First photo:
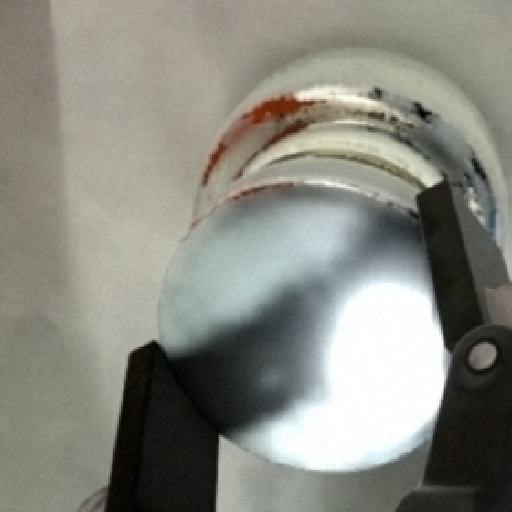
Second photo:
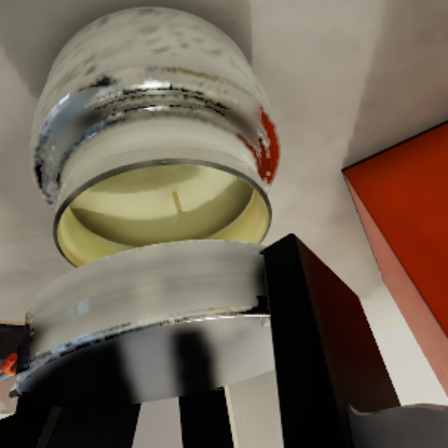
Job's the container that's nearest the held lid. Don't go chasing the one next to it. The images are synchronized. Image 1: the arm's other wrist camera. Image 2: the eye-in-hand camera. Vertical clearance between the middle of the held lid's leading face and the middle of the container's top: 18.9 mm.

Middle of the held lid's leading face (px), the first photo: x=327, y=305
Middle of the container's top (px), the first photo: x=334, y=274
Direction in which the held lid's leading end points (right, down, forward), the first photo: [0.10, -0.33, 0.94]
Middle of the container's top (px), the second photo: x=168, y=239
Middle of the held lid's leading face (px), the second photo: x=173, y=311
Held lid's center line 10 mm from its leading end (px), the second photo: x=178, y=356
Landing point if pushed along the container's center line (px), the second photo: x=167, y=244
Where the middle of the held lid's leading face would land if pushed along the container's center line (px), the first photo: x=338, y=265

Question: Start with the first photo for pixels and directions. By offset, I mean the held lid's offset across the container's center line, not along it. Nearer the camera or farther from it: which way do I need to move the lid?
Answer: Farther from it.

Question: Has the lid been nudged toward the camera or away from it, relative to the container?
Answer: Toward it

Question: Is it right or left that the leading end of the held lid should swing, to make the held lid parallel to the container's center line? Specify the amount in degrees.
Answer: 2° left

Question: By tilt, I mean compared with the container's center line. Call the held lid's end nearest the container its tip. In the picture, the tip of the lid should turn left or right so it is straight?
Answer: left

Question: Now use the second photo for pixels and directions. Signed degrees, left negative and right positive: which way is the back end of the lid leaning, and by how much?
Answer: +2°

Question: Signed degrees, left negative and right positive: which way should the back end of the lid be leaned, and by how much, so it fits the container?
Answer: -2°
